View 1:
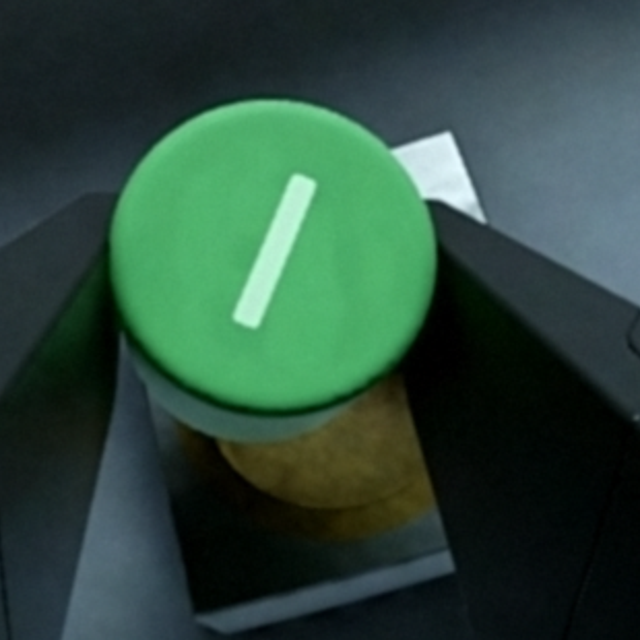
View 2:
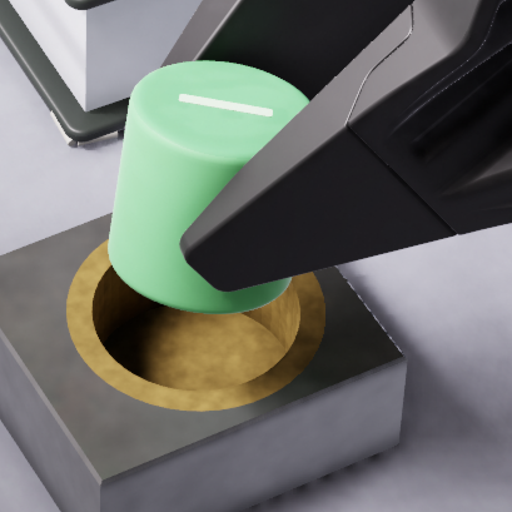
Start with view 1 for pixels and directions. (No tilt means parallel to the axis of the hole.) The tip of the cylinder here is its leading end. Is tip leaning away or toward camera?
away
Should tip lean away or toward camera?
toward
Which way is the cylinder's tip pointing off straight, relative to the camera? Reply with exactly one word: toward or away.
away
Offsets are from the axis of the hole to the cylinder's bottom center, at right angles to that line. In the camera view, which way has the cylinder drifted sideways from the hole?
To the left
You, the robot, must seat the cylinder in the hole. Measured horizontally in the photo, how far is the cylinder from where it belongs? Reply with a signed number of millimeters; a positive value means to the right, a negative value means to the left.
-6.0 mm
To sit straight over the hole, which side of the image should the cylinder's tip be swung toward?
Right
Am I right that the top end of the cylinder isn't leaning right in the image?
No
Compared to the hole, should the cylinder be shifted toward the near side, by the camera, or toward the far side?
Toward the near side, 4.0 mm.
